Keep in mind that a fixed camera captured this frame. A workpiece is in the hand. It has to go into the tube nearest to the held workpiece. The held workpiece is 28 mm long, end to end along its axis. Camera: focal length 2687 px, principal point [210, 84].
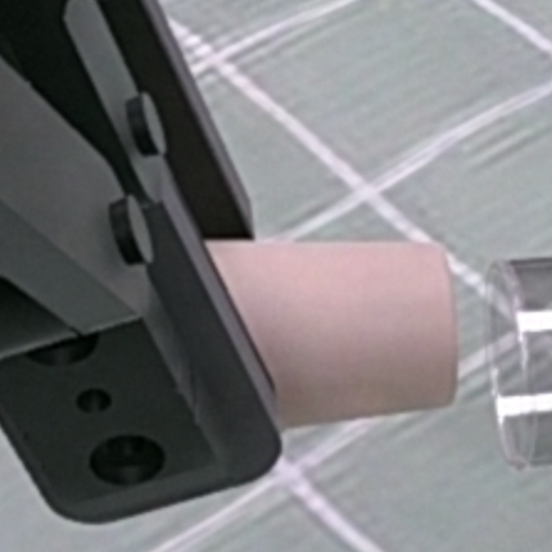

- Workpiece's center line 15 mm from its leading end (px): [286, 334]
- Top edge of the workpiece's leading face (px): [440, 240]
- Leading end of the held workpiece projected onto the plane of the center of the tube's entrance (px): [494, 320]
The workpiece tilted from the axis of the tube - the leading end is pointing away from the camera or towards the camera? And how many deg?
Towards, 1°
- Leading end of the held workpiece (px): [447, 324]
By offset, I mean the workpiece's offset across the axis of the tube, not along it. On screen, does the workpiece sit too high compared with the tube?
Yes
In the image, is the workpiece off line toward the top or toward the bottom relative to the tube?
Toward the top
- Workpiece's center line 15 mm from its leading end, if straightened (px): [287, 336]
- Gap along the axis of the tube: 5 mm
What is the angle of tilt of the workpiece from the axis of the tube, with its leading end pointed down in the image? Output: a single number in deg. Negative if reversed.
1
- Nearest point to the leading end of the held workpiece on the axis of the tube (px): [453, 369]
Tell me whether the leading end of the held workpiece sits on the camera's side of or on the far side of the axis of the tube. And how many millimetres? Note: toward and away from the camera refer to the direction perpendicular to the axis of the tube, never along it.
Far side, 2 mm
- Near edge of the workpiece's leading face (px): [458, 322]
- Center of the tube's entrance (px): [502, 365]
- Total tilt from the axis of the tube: 1°
